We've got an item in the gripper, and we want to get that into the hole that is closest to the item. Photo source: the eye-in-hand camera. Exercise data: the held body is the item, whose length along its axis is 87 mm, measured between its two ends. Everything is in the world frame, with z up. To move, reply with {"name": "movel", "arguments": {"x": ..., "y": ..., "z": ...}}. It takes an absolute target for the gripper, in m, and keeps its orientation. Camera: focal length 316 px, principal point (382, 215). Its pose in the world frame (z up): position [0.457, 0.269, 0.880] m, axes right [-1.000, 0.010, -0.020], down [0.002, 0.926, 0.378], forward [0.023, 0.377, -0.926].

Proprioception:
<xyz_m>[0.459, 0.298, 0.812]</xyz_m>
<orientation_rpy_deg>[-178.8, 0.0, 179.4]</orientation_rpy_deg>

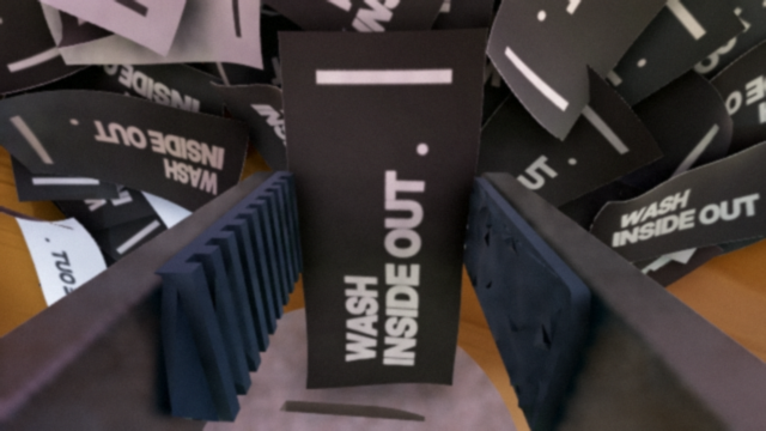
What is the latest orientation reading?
[-178.8, 0.0, 179.4]

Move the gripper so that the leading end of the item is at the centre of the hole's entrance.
{"name": "movel", "arguments": {"x": 0.467, "y": 0.307, "z": 0.812}}
